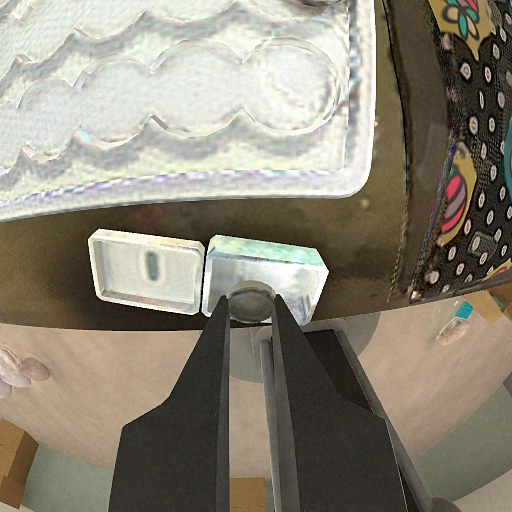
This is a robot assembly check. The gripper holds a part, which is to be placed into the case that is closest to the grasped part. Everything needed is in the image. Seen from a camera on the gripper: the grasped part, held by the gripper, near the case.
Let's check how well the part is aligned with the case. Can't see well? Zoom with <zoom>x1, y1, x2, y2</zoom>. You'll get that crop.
<zoom>100, 150, 380, 430</zoom>
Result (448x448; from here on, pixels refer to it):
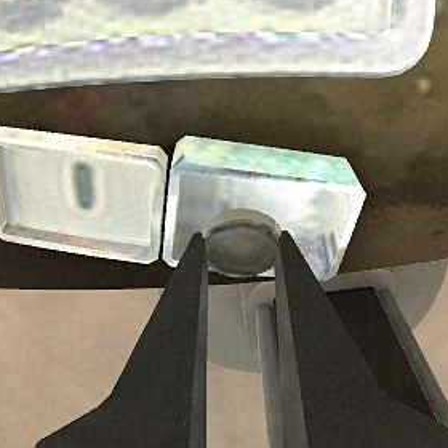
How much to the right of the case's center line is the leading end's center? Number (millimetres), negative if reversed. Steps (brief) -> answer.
Leading end at (241, 235), case at (261, 228)
Gap along the axis ≈ 1.2 mm
Pushed straight in, it lands at (241, 230)
Its miss has a component of 20.5 px to the left
Scale that way ≈ 7.03 px/mm
Offset = 20.5 / 7.03 = 2.9 mm
Answer: -2.9
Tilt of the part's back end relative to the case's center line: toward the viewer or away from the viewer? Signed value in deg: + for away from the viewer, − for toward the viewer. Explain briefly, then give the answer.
If it were straight, the part would be seen about 37° from end-on
It's seen about 45° from end-on
Its back end leans 45 - 37 = 8° away from the viewer, so its leading end points toward the viewer
Answer: 8
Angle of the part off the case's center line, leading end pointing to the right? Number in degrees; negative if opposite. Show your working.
Leading end at (241, 235)
10 mm back along its center line: (242, 292)
If it were straight, that would be at (244, 285)
The difference has a component of 3.1 px to the left
At about 8.18 px/mm, that's 3.1 / 8.18 = 0.4 mm
Its back end leans asin(0.4 / 10) = 2° that way, so its leading end points to the right
Answer: 2
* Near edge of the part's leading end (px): (237, 204)
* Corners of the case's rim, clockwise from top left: (179, 170), (358, 193), (328, 275), (170, 260)
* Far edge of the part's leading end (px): (245, 262)
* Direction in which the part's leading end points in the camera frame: [-0.03, -0.59, 0.81]
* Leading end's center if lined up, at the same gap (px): (262, 233)
